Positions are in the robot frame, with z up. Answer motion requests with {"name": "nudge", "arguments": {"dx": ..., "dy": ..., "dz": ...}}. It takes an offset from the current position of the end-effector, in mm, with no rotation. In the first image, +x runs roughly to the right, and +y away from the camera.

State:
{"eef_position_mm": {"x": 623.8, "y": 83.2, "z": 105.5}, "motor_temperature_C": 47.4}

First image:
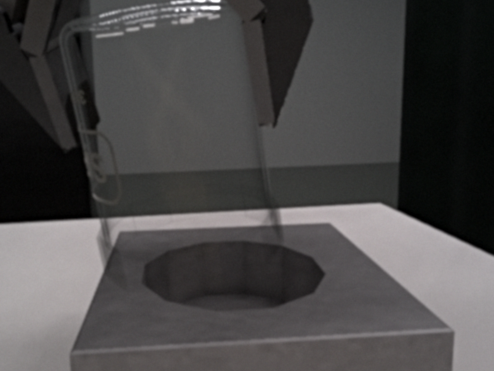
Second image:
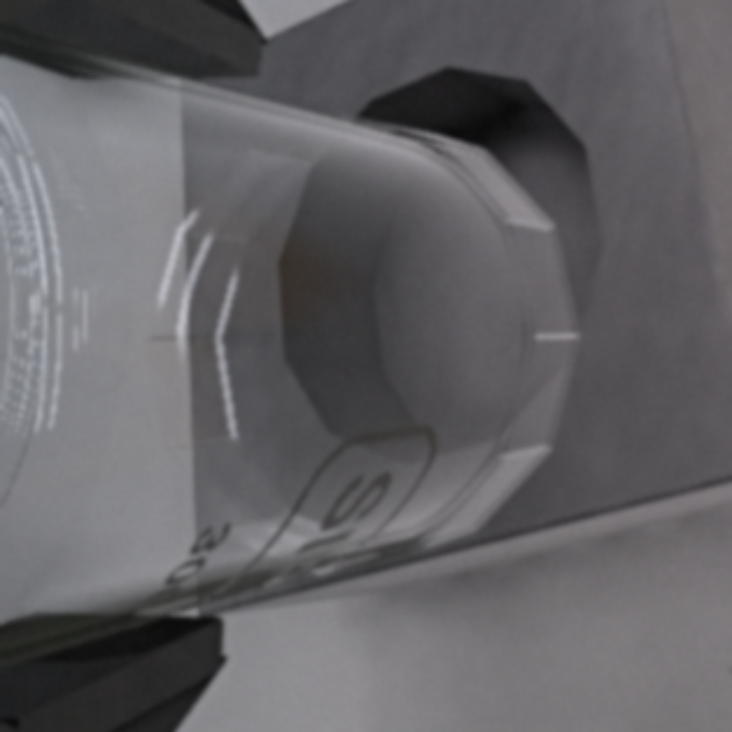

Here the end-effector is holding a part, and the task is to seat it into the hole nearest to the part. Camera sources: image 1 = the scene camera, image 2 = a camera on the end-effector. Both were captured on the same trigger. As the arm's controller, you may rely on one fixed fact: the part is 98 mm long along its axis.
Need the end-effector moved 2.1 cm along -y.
{"name": "nudge", "arguments": {"dx": 0.0, "dy": -21.0, "dz": 0.0}}

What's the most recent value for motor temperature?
47.4 C
